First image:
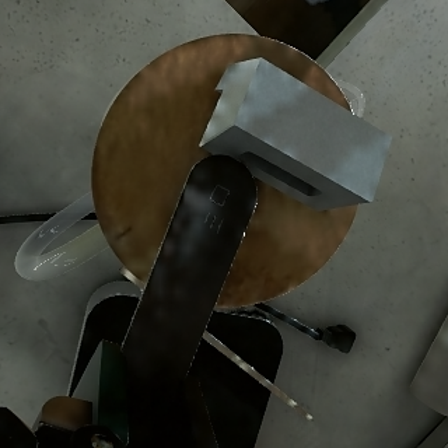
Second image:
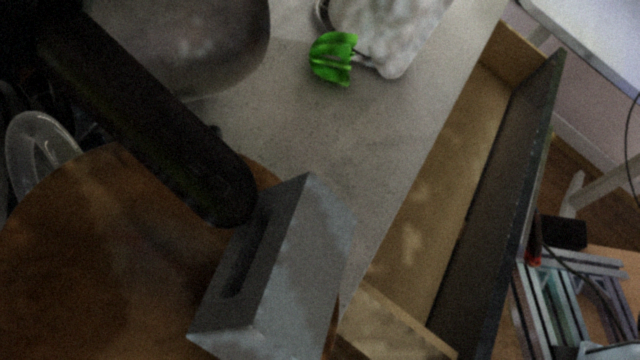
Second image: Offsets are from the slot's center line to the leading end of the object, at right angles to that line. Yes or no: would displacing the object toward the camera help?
Yes
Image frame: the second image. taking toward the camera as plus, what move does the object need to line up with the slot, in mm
+12.8 mm
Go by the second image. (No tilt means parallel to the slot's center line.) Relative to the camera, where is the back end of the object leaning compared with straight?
Toward the camera
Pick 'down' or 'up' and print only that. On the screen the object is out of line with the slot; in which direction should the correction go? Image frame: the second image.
down
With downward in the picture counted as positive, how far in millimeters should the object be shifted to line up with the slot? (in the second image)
+8.9 mm
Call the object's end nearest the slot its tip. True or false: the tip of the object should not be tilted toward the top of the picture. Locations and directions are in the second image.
False
